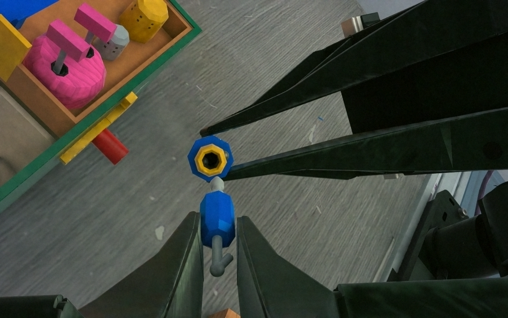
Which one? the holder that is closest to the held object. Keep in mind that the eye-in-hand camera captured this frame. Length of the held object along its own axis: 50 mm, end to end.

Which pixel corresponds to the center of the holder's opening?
[210, 160]

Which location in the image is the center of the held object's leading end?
[216, 178]

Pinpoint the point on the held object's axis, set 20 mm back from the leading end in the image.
[217, 210]

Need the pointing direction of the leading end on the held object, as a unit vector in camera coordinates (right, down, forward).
[-0.06, -0.42, 0.91]

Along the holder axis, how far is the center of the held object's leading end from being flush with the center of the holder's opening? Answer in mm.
Can't tell exactly when looking along the axis: about 9 to 30 mm. A look from the side would settle it.

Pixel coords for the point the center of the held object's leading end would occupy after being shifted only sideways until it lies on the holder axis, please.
[209, 166]

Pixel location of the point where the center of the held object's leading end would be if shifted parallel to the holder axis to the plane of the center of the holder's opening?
[217, 170]

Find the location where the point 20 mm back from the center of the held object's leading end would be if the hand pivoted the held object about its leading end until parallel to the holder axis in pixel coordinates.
[216, 186]

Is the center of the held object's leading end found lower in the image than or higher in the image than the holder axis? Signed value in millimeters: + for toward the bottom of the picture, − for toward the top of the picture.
4

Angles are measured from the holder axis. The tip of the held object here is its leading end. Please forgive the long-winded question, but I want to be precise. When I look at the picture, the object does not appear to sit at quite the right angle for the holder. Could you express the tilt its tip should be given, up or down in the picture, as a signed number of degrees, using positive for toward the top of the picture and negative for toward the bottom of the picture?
-20°

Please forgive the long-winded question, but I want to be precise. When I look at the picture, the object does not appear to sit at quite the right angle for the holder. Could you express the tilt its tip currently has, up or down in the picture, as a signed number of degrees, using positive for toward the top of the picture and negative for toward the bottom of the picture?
+20°

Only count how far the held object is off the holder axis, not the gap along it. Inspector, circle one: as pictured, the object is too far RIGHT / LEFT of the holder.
Right

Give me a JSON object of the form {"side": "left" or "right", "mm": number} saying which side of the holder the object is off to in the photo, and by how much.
{"side": "right", "mm": 2}

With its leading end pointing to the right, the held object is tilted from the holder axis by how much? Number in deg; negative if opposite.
0

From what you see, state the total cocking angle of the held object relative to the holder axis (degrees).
20
